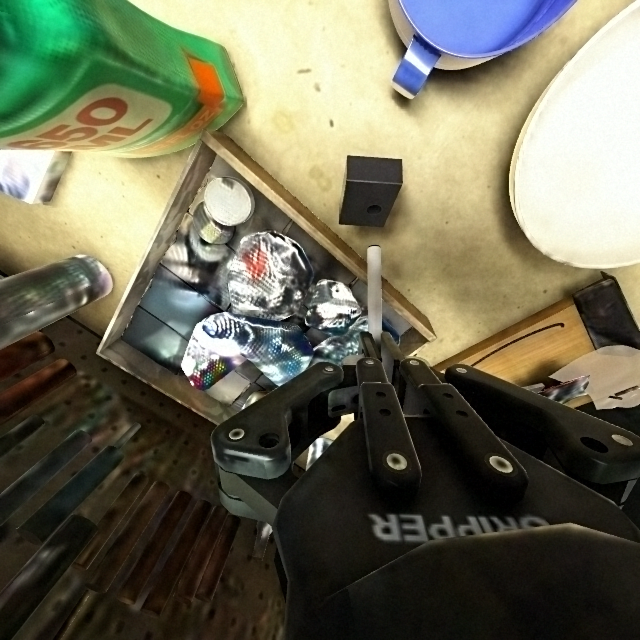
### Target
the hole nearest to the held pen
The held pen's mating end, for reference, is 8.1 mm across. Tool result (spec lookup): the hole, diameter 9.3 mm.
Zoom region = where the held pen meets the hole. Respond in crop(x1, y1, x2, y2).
crop(300, 180, 440, 320)
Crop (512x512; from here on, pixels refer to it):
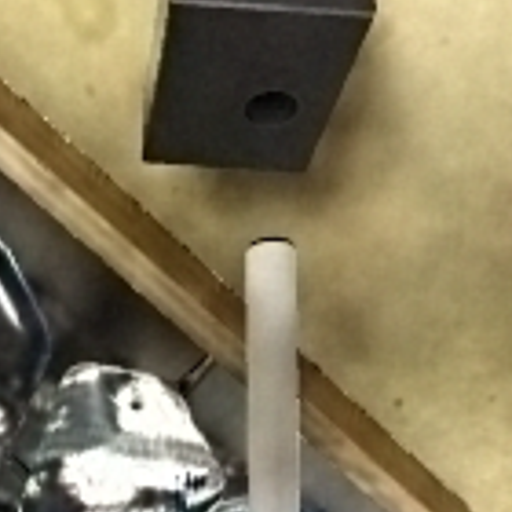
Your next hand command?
Tilt the held pen's back end 7 degrees closer to the camera, pivoting on its leading end. Move the held pen 2.0 mm farther from the camera. Then push it straight in.
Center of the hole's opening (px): [271, 108]
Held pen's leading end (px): [270, 244]
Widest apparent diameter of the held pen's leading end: 49 px
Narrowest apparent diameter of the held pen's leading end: 19 px
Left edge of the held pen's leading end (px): [246, 246]
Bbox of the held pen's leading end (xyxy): [246, 234, 295, 254]
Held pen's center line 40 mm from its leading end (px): [273, 479]
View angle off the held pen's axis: 67 degrees
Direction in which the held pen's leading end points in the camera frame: [0.02, -0.99, 0.14]
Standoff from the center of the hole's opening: 28.0 mm
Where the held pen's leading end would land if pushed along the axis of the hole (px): [270, 101]
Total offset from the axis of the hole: 2.0 mm
